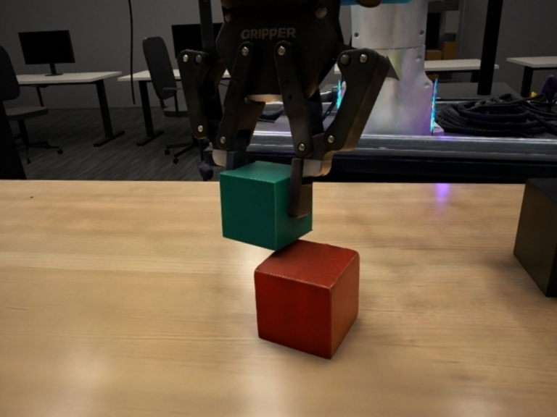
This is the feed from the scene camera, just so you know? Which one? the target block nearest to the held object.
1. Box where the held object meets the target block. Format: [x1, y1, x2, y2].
[160, 80, 410, 330]
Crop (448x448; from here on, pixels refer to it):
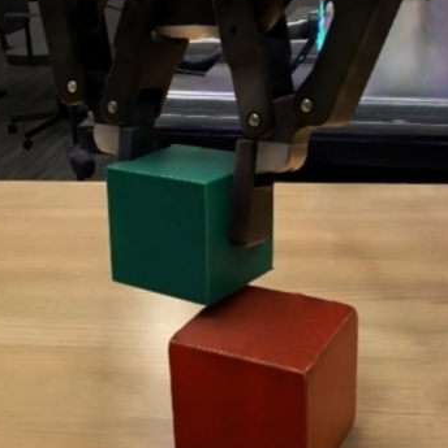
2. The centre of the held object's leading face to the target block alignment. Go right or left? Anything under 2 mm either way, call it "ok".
right
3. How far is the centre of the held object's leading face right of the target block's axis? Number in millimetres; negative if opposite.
-25.4
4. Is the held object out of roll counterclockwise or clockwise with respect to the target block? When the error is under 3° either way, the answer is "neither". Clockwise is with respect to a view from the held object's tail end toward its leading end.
clockwise
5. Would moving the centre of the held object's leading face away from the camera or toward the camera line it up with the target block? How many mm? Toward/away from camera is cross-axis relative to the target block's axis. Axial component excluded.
toward, 32.5 mm
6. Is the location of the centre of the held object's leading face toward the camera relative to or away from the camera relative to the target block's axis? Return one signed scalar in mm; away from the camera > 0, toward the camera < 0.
32.5
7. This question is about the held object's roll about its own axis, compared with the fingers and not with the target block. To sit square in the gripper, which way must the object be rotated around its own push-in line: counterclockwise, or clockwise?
It must be rotated counterclockwise, by 6 degrees.
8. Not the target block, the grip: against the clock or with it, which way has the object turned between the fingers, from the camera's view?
with
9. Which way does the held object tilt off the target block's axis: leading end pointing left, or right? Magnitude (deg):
left, 2°
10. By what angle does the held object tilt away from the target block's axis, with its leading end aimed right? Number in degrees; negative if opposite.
-2
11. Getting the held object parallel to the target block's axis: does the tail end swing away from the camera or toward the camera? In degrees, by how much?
toward, 4°
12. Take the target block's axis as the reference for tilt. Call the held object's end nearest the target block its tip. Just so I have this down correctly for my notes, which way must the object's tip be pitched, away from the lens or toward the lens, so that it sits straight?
Away
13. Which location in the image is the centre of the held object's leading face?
(194, 275)
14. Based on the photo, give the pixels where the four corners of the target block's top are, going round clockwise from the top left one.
(165, 339), (232, 280), (359, 304), (306, 372)
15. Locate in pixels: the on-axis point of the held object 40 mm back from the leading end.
(192, 174)
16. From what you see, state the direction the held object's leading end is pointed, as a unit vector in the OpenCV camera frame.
[0.01, 0.95, 0.31]
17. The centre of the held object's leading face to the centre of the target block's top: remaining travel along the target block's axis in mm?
3.1 mm
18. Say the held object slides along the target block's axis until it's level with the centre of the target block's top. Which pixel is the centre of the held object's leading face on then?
(194, 283)
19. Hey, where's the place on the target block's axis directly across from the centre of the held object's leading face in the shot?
(265, 313)
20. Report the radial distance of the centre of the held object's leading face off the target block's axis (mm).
41.2 mm
